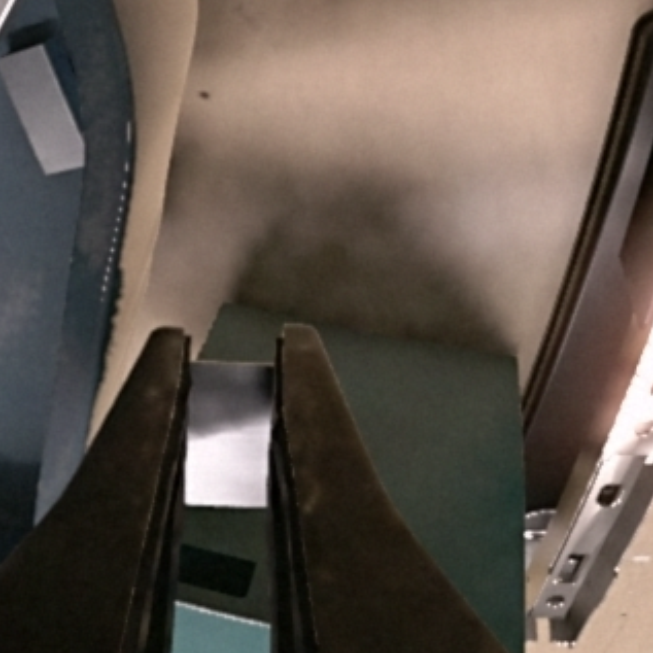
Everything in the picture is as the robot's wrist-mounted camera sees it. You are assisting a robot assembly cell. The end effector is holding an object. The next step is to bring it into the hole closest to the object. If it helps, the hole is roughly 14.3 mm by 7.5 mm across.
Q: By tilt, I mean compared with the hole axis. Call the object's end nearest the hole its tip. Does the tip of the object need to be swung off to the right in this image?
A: No.
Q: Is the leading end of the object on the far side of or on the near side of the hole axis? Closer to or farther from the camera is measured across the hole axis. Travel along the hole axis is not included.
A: Far side
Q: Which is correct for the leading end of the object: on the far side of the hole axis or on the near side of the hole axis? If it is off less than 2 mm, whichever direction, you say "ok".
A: Far side
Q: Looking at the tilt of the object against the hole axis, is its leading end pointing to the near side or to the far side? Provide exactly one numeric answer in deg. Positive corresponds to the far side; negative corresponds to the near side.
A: -5
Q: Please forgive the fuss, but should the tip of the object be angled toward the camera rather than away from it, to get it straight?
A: No
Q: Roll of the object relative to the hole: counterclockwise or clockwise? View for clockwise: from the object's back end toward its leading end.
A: Counterclockwise
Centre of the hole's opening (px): (205, 568)
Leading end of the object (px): (229, 490)
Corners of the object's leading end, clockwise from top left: (184, 474), (273, 477), (275, 506), (182, 503)
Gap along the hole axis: 0.0169 m
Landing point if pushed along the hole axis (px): (220, 552)
